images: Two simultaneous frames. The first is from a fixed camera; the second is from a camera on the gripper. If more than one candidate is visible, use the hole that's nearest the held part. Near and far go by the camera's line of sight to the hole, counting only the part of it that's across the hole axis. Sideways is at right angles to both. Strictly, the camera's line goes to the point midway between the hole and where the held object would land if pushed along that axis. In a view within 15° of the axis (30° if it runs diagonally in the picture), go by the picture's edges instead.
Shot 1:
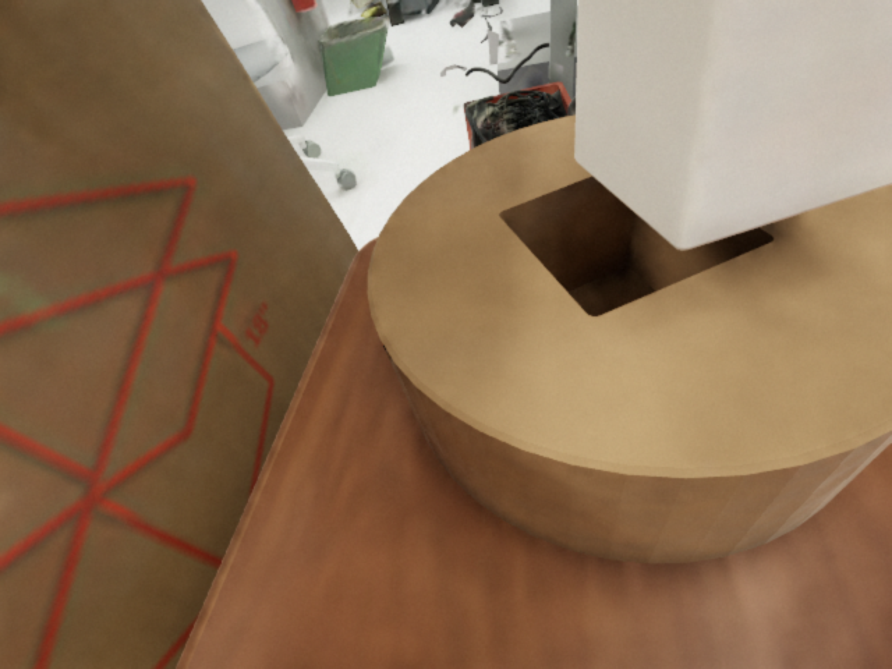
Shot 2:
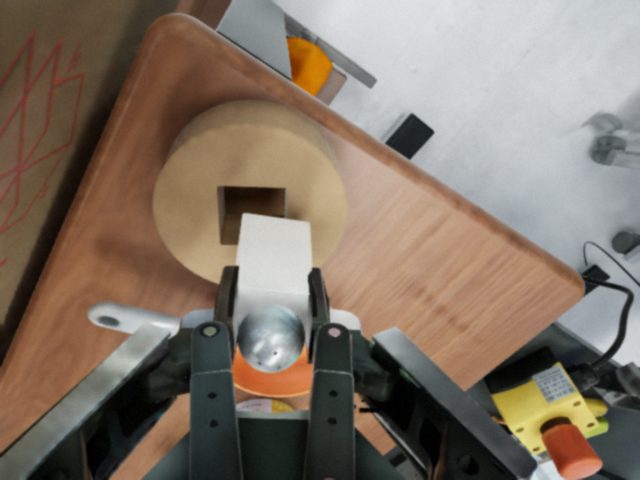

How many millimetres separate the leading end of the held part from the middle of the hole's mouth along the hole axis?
12 mm

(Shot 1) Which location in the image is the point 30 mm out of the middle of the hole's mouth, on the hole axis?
[639, 49]

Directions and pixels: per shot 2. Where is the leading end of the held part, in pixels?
[271, 245]

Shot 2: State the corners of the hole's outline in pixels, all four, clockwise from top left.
[216, 185], [288, 188], [285, 246], [220, 245]

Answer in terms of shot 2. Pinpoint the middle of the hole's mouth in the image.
[253, 217]

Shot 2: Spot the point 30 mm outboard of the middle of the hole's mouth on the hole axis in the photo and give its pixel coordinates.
[251, 251]

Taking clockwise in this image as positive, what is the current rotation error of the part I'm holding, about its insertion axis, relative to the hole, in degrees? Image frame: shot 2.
+7.5°

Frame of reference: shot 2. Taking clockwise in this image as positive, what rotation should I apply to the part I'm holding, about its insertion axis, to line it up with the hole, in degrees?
-7.5°

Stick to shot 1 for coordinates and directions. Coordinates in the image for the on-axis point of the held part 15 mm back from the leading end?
[735, 65]

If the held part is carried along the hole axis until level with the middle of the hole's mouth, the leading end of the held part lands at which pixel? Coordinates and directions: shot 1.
[700, 230]

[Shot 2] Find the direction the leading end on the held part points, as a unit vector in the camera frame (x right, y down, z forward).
[-0.09, -0.51, 0.86]

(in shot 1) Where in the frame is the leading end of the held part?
[716, 168]

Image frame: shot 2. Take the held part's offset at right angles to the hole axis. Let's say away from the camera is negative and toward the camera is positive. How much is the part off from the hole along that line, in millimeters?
-9 mm

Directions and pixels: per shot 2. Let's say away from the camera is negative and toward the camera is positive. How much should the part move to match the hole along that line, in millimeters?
+9 mm

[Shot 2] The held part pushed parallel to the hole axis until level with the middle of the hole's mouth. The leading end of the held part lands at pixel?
[271, 232]

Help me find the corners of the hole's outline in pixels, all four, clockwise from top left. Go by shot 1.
[496, 213], [642, 156], [778, 239], [591, 319]

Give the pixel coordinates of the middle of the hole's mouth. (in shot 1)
[620, 224]

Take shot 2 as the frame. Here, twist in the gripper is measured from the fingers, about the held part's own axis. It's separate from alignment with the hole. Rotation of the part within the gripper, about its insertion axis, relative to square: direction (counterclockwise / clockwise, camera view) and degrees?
clockwise, 6.7°

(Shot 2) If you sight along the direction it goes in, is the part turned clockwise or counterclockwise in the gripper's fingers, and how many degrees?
Clockwise, 6.7 degrees

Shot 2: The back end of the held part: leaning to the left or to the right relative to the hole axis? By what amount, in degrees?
0.3° left

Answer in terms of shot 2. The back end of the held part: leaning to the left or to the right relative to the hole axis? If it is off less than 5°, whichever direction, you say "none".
none

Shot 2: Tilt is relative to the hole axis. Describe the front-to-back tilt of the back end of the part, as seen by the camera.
Leaning toward the camera

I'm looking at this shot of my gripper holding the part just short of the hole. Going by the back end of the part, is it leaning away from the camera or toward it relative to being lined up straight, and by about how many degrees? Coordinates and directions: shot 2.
Toward the camera, 4.4°

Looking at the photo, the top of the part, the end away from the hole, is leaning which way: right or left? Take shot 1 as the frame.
left

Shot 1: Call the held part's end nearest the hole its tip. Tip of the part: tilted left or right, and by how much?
Right by 3.2°
